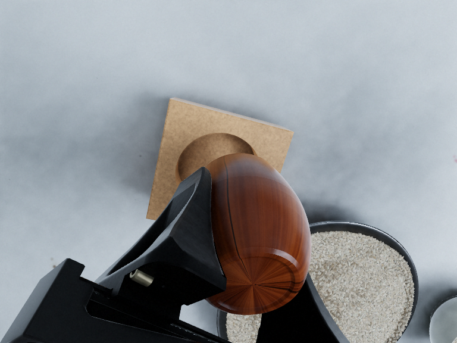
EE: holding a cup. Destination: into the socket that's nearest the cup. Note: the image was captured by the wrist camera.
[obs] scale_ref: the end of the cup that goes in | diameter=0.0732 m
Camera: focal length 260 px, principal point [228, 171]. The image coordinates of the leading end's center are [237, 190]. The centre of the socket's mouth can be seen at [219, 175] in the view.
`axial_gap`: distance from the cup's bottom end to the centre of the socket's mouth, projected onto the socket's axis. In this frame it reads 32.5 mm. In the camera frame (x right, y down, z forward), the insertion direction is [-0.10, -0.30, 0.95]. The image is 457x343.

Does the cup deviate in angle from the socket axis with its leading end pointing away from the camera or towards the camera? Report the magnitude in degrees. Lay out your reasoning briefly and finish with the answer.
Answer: Leading end at [237, 190]
50 mm back along its center line: [245, 238]
If it were straight, that would be at [249, 222]
The difference has a component of 15.1 px away from the camera
At about 1.52 px/mm, that's 15.1 / 1.52 = 9.9 mm
Its rear end leans asin(9.9 / 50) = 11° that way, so its leading end points towards the camera
=> towards, 11°
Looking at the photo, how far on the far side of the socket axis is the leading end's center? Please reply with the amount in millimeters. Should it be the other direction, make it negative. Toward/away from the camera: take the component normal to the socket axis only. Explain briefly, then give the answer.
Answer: Leading end at [237, 190], socket at [219, 175]
Gap along the axis ≈ 32.5 mm
Pushed straight in, it lands at [232, 176]
Its miss has a component of 4.6 px away from the camera
Scale that way ≈ 1.09 px/mm
Offset = 4.6 / 1.09 = 4.2 mm
=> 4.2
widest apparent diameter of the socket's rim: 86 px
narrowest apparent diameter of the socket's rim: 82 px
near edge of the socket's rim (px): [207, 134]
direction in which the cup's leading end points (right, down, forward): [-0.06, -0.50, 0.87]
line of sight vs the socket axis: 19°
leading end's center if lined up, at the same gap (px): [221, 189]
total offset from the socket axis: 12.1 mm
